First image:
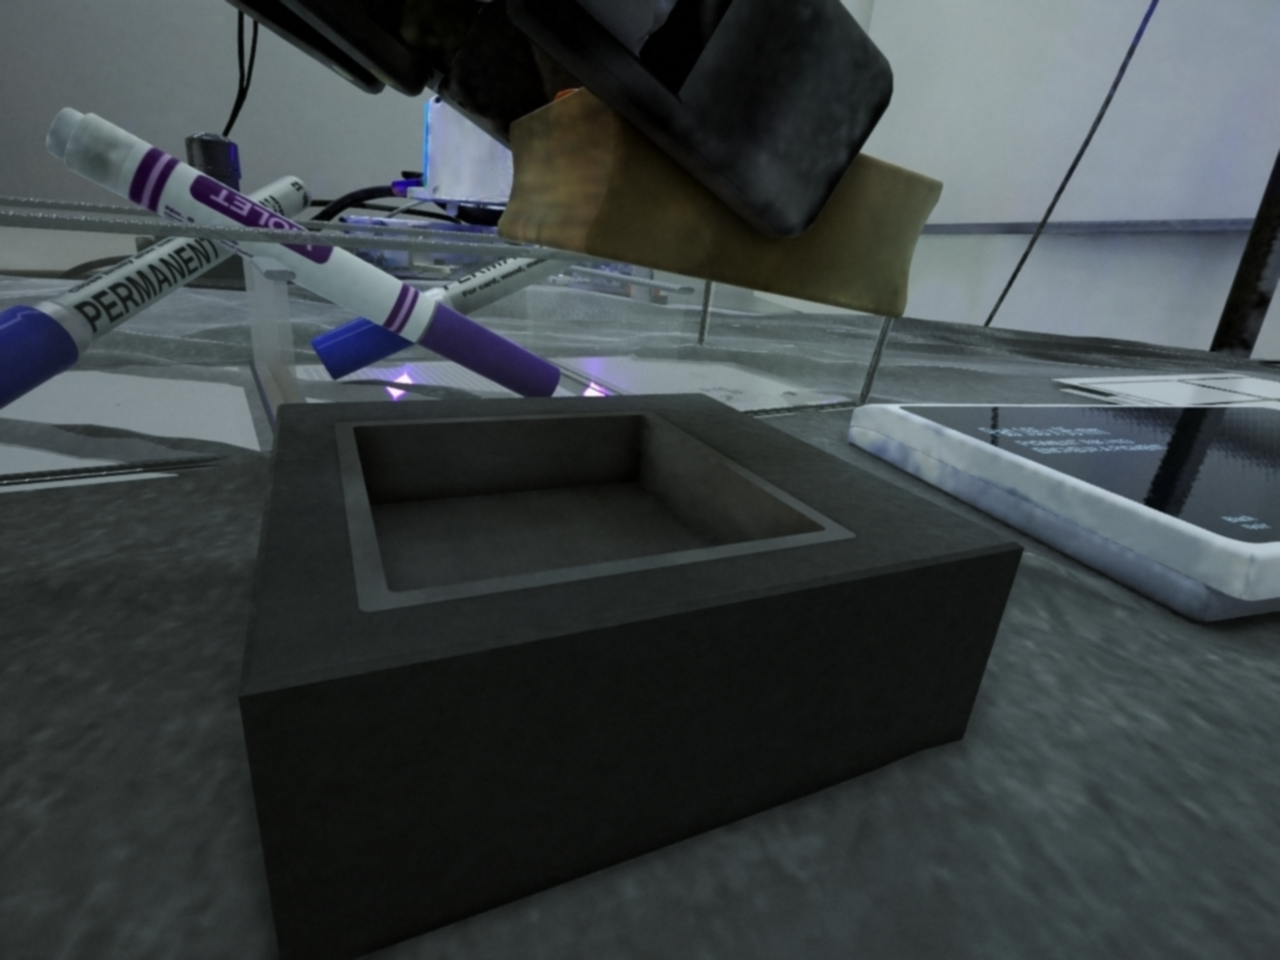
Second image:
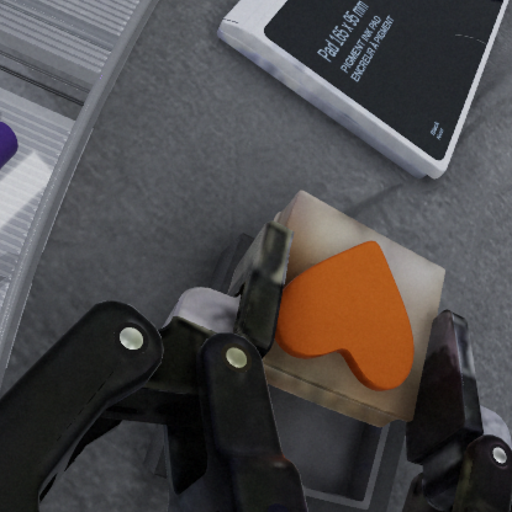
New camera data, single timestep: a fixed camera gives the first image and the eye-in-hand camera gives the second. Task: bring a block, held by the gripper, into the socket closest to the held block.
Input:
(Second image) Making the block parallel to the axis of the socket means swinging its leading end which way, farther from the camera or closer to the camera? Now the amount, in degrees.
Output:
Farther, 3°

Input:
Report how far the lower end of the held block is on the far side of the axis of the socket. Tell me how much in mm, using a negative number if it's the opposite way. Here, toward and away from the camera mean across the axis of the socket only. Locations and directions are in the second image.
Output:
-3.2

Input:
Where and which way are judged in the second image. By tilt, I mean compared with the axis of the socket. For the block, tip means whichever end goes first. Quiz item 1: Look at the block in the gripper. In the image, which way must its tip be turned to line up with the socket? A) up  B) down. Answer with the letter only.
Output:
A

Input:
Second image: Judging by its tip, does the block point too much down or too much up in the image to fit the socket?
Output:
down

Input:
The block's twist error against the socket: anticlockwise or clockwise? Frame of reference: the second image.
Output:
The twist error is clockwise.

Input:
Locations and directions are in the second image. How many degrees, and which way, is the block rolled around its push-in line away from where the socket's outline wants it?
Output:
3° clockwise.
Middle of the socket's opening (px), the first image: (561, 471)
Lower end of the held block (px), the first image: (678, 274)
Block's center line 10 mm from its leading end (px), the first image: (691, 207)
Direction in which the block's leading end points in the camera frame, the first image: [-0.19, 0.93, 0.30]
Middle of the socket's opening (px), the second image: (312, 412)
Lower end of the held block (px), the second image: (325, 321)
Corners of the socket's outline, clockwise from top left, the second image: (263, 313), (397, 367), (363, 502), (214, 459)
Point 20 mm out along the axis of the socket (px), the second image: (339, 413)
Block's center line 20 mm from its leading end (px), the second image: (359, 303)
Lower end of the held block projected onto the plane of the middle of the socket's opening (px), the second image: (292, 331)
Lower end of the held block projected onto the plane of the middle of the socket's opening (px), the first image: (662, 432)
